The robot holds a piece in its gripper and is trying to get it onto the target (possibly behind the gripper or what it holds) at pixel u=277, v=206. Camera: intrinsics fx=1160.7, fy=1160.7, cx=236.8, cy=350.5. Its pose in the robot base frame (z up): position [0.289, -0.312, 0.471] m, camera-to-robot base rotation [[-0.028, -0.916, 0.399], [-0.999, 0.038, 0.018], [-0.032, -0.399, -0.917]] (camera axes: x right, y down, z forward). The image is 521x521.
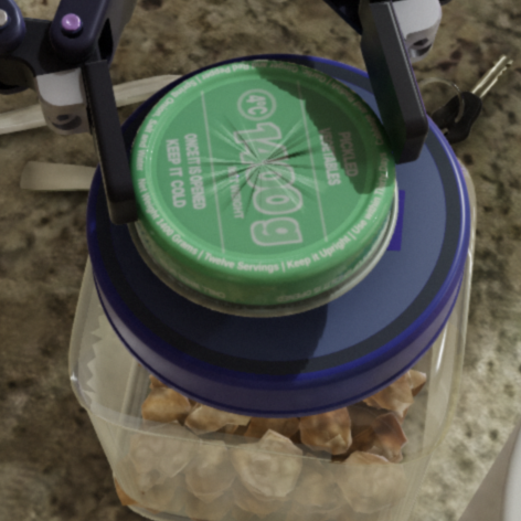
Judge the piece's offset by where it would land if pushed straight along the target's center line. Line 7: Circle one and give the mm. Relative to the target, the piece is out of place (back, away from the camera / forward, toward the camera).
Forward, toward the camera, 10.5 mm

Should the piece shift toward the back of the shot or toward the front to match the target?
Toward the back

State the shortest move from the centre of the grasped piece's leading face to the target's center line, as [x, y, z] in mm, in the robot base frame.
[10.3, -4.8, 0.0]

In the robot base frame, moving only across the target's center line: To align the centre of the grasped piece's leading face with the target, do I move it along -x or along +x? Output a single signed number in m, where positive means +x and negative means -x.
0.0103

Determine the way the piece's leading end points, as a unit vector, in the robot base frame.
[-0.04, 0.02, -1.00]

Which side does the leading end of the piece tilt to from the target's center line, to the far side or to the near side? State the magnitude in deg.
Near side, 2 degrees

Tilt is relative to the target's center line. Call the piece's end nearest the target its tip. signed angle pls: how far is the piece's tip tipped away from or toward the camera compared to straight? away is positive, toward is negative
-2°
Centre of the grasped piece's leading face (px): (261, 197)
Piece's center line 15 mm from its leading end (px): (261, 165)
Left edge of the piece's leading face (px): (125, 198)
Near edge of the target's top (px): (279, 384)
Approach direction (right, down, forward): [0.03, 0.40, 0.92]
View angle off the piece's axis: 33 degrees
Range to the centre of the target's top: 34.5 cm
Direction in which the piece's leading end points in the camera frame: [0.01, 0.43, 0.90]

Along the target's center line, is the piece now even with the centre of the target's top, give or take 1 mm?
No
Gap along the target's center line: 0.0229 m
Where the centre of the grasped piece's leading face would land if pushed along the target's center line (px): (262, 237)
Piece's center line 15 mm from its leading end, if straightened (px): (260, 167)
